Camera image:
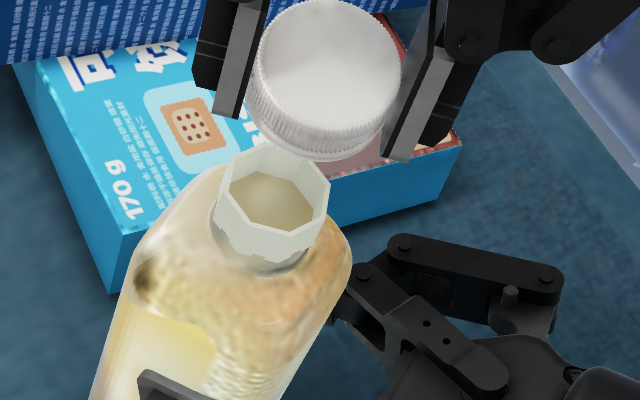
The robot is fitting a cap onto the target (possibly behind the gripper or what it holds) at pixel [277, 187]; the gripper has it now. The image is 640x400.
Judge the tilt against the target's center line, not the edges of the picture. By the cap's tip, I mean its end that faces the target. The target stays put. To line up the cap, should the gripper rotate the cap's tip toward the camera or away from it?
Rotate the tip 13.6° toward the camera.
